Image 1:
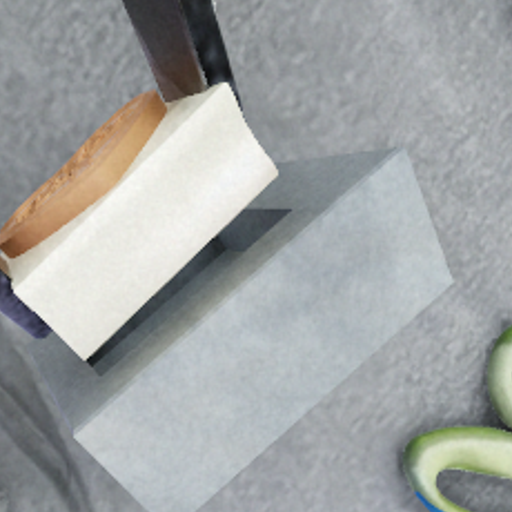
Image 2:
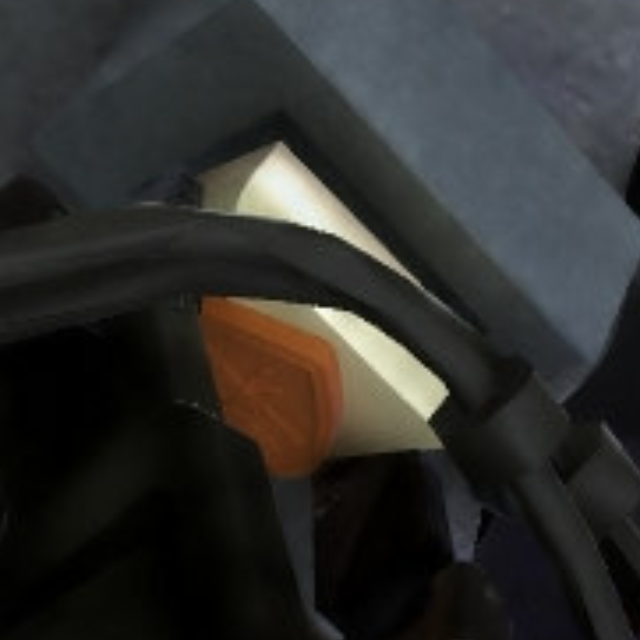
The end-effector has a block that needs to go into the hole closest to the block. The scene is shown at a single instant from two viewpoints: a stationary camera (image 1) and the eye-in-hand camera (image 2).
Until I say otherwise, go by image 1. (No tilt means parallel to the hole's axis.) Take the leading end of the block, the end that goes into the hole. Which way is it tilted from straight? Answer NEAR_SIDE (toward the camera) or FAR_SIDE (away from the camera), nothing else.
FAR_SIDE
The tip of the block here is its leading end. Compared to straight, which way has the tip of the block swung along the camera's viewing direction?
Away from the camera
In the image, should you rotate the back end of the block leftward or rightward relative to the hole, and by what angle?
Rightward, 4°
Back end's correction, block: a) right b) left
a
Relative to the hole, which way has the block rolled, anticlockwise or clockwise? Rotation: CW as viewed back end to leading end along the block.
clockwise
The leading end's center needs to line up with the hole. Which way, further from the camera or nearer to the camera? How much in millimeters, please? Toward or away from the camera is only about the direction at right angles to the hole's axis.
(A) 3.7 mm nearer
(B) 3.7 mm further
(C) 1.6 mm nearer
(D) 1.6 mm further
B
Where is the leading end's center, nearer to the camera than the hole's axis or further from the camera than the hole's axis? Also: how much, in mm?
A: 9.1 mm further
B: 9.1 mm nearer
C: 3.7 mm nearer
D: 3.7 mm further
C
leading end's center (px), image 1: (147, 252)
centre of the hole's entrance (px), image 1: (158, 278)
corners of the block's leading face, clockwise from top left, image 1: (52, 308), (193, 172), (280, 173), (84, 362)
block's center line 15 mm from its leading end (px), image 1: (100, 194)
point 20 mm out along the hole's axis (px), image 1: (104, 202)
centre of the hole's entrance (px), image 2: (297, 258)
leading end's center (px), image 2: (288, 280)
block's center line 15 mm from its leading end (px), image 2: (249, 350)
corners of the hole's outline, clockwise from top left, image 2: (125, 192), (282, 106), (493, 334), (309, 380)
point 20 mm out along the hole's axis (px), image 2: (240, 343)
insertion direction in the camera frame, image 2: [0.48, -0.60, 0.64]
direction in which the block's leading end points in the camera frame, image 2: [0.42, -0.64, 0.64]
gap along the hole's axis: 7.1 mm
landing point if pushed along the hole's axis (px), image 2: (308, 251)
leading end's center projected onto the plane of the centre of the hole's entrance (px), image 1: (165, 279)
